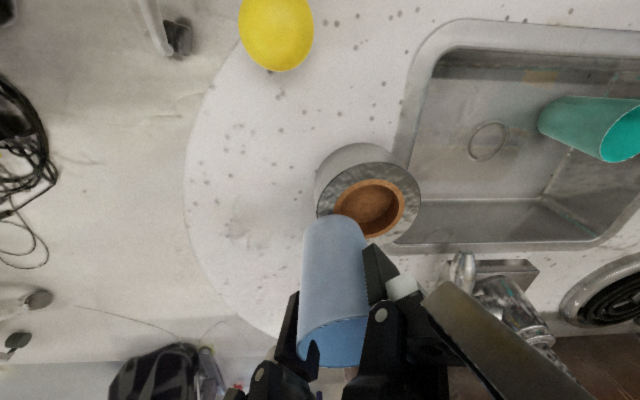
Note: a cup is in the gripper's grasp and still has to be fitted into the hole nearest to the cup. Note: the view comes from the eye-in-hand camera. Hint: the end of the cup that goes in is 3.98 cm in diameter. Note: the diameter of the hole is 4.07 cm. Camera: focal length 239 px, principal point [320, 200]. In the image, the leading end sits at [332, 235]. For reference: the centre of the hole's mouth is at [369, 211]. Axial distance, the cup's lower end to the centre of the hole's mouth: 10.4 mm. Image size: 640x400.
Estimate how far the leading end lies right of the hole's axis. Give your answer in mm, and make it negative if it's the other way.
-28

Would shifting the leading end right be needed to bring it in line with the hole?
yes

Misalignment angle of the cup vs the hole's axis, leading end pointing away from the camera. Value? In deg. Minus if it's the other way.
-5

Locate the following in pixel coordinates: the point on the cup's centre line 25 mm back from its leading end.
[337, 267]

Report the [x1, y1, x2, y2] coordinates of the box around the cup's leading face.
[302, 213, 360, 255]

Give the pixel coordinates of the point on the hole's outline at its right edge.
[398, 202]

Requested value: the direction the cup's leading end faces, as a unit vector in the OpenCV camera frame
[-0.09, -0.59, 0.80]

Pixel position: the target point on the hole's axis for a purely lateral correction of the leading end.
[373, 220]

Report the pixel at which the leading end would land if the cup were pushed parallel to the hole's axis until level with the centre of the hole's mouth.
[330, 226]

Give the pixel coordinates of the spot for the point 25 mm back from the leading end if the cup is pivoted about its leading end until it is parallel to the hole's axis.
[337, 264]

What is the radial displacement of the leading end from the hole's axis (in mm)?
28
